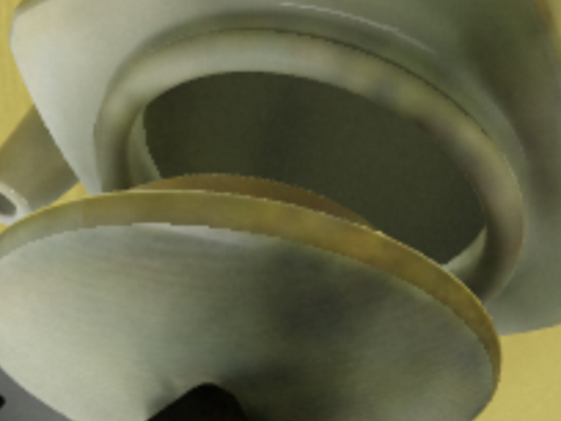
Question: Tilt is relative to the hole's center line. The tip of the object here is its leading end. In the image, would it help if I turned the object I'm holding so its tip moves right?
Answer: Yes
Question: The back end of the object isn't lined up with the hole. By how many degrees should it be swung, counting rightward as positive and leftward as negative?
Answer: -9°
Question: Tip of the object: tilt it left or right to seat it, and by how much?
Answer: Right by 9°
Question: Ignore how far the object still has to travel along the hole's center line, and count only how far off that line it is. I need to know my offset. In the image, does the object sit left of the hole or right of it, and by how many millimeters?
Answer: Left of it, 3.2 mm
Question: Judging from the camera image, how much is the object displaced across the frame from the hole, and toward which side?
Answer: 3.2 mm toward the left
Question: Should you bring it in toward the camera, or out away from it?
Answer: In toward the camera
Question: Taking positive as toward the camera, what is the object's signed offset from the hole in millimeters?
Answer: -7.6 mm
